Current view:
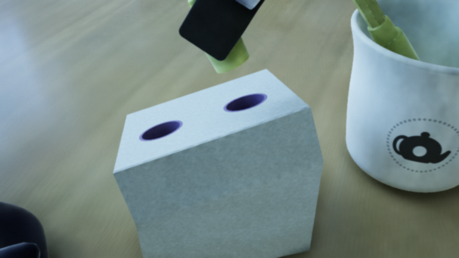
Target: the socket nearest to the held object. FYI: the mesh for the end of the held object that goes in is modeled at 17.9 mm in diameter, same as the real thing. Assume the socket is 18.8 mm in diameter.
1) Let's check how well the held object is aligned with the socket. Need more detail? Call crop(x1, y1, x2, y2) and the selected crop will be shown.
crop(170, 10, 310, 150)
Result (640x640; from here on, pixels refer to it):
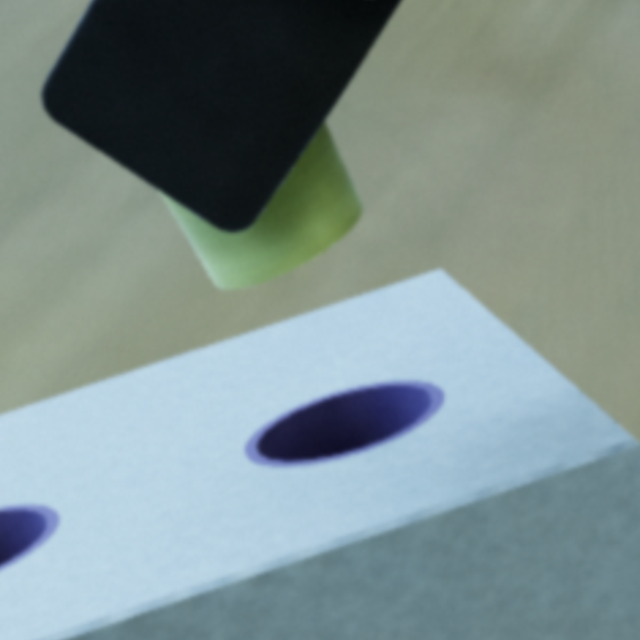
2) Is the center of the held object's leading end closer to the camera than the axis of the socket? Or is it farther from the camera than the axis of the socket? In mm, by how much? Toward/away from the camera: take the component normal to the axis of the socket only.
11 mm closer
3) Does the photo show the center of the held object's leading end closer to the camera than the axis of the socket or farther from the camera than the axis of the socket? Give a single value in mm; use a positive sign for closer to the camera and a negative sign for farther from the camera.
+11
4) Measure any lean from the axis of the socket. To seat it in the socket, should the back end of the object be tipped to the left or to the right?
right
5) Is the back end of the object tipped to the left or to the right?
left
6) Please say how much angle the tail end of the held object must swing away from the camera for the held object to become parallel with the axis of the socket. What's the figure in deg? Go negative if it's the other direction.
+4
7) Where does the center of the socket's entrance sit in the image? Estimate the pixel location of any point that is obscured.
(343, 422)
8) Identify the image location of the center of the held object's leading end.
(288, 244)
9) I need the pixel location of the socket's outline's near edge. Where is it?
(352, 450)
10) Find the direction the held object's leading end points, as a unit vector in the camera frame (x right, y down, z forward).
[0.45, 0.80, 0.40]
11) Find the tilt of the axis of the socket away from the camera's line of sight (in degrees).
72
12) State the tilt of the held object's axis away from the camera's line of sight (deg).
74
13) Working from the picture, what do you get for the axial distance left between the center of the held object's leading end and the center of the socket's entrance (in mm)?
22
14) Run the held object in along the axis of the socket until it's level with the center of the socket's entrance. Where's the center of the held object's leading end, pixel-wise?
(352, 458)
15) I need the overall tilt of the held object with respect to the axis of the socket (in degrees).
11
